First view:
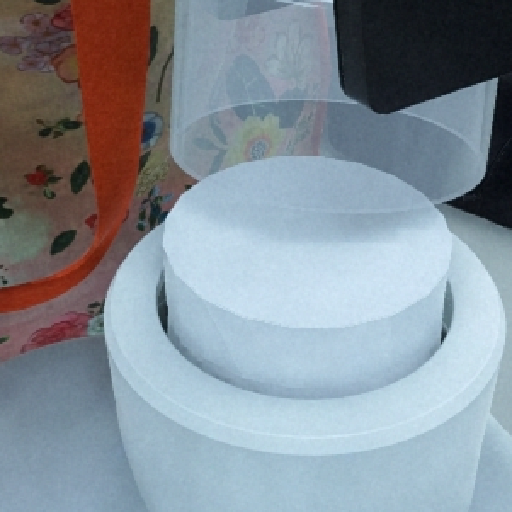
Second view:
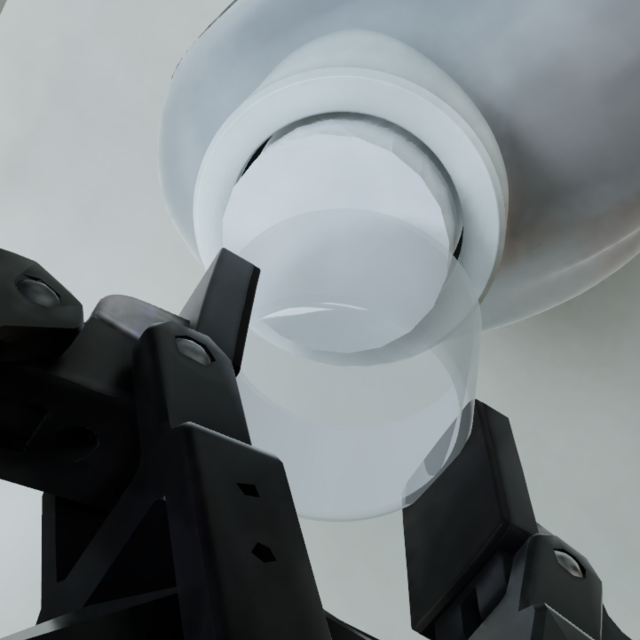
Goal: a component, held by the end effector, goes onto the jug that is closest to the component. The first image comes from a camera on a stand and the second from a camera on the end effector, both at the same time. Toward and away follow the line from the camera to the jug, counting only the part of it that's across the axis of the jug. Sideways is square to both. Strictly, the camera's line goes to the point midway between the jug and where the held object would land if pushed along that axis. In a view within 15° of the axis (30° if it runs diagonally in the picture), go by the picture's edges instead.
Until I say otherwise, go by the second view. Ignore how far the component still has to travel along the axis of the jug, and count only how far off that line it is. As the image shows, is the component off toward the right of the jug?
Yes
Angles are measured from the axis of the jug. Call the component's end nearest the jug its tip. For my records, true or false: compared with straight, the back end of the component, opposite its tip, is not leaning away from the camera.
False
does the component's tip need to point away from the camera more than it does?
yes
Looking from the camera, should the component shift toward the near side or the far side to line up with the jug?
Near side
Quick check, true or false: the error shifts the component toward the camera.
False
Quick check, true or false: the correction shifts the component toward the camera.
True
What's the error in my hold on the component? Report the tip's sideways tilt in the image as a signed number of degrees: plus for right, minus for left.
-8°
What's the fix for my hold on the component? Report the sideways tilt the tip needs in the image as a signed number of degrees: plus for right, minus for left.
8°
